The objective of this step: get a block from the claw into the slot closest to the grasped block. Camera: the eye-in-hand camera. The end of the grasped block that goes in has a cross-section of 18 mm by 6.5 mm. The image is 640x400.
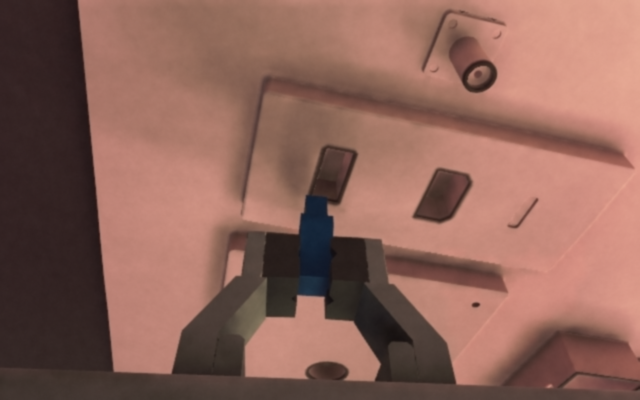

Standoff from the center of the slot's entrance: 0.84 cm

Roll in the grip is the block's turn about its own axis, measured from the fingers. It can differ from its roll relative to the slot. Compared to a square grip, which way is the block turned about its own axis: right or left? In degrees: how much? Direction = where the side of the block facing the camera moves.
0°
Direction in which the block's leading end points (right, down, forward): [-0.01, -0.72, 0.69]
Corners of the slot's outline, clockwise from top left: [326, 148], [354, 153], [337, 202], [311, 198]

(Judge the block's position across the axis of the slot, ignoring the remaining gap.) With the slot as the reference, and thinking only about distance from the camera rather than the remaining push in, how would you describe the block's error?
Further from the camera than the target

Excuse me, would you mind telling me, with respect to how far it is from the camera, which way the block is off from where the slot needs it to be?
Too far from the camera
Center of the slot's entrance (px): [332, 176]
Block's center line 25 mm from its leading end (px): [313, 284]
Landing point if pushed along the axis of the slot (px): [314, 197]
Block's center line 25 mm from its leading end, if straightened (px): [313, 279]

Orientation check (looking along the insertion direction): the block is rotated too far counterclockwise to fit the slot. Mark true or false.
True

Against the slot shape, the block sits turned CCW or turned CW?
CCW
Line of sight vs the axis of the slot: 39°

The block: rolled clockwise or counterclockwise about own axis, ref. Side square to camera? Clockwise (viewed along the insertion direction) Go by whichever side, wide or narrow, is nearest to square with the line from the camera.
Clockwise

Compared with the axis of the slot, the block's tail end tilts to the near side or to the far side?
Far side

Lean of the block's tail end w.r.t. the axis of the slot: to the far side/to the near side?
Far side
